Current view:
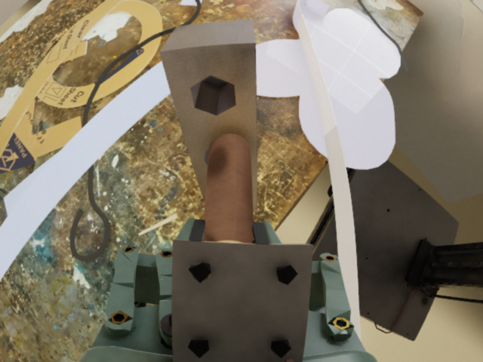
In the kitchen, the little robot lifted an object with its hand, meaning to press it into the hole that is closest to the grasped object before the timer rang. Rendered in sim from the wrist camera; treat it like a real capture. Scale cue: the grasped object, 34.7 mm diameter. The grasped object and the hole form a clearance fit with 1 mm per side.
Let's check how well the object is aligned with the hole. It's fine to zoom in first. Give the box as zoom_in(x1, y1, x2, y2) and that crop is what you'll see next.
zoom_in(130, 0, 350, 220)
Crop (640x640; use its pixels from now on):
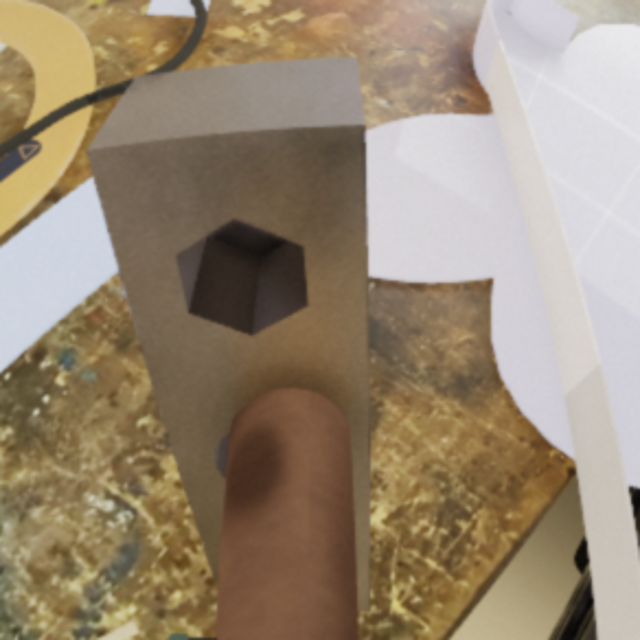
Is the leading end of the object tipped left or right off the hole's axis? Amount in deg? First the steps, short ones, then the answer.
Leading end at [290, 424]
50 mm back along its center line: [288, 570]
If it were straight, that would be at [284, 568]
The difference has a component of 4.0 px right
At about 3.98 px/mm, that's 4.0 / 3.98 = 1.0 mm
Its tail end leans asin(1.0 / 50) = 1° that way, so its leading end points left
Answer: 1 degree left
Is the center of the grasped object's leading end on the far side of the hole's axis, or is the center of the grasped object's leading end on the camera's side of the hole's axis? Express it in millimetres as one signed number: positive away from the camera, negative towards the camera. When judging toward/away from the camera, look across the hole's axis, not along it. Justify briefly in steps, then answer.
Leading end at [290, 424], hole at [271, 461]
Gap along the axis ≈ 5.0 mm
Pushed straight in, it lands at [291, 412]
Its miss has a component of 49.6 px towards the camera
Scale that way ≈ 2.2 px/mm
Offset = 49.6 / 2.2 = 22.5 mm
Answer: -22.5
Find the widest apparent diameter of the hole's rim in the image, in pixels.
115
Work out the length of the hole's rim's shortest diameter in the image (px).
76
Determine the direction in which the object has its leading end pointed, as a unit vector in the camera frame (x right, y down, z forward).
[-0.01, -0.82, 0.57]
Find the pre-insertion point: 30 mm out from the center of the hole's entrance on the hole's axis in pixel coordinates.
[267, 537]
